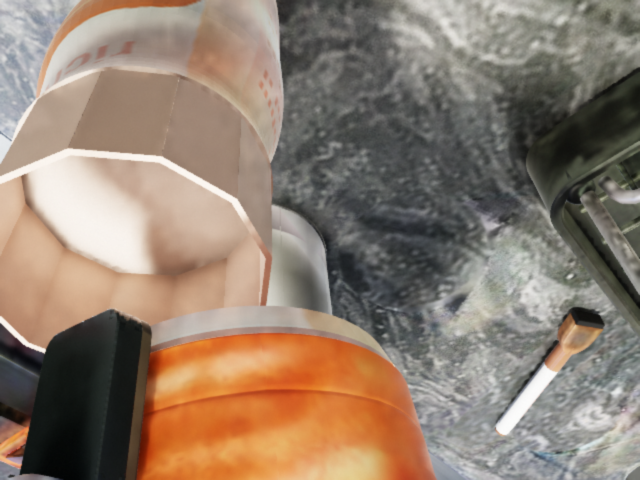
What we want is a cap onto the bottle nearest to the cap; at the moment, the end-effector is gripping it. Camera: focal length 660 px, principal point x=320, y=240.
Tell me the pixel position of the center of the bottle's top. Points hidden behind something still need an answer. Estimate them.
x=122, y=278

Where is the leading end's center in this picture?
x=236, y=398

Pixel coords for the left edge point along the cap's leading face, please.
x=67, y=404

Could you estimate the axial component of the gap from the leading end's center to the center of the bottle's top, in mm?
20

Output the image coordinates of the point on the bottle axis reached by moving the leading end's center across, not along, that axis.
x=105, y=346

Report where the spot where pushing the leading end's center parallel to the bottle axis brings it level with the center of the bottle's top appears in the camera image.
x=238, y=330

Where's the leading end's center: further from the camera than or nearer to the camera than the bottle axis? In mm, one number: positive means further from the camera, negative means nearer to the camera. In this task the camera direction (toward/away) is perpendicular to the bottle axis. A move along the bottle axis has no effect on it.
12

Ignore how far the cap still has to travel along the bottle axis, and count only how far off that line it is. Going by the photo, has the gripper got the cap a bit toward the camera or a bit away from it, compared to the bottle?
A bit away from the camera, 12 mm.

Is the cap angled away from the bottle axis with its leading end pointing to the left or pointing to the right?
Left

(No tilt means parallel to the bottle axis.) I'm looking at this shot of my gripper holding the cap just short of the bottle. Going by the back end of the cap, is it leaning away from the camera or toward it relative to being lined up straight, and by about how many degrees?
Away from the camera, 8.1°

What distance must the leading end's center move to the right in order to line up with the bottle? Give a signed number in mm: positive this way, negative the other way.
-27

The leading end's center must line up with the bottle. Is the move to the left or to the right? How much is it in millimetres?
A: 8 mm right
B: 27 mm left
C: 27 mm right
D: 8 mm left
B
